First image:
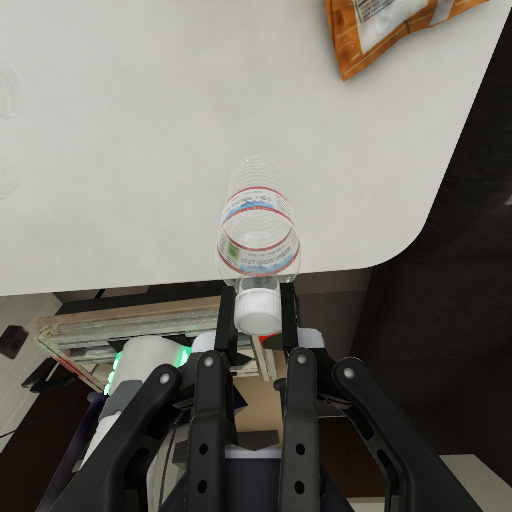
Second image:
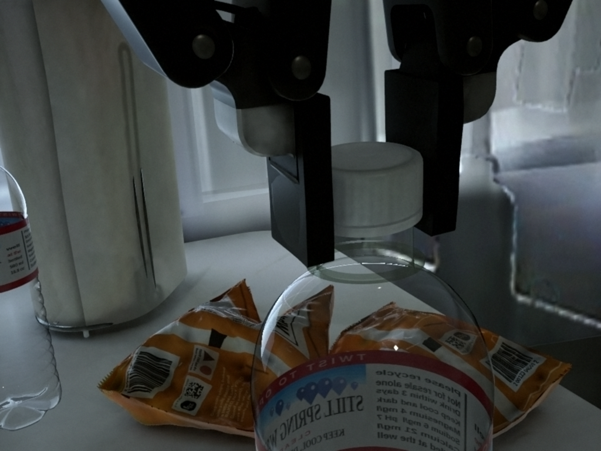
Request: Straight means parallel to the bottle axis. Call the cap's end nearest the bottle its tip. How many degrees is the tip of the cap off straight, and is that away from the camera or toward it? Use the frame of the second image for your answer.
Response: 7.3°, away from the camera
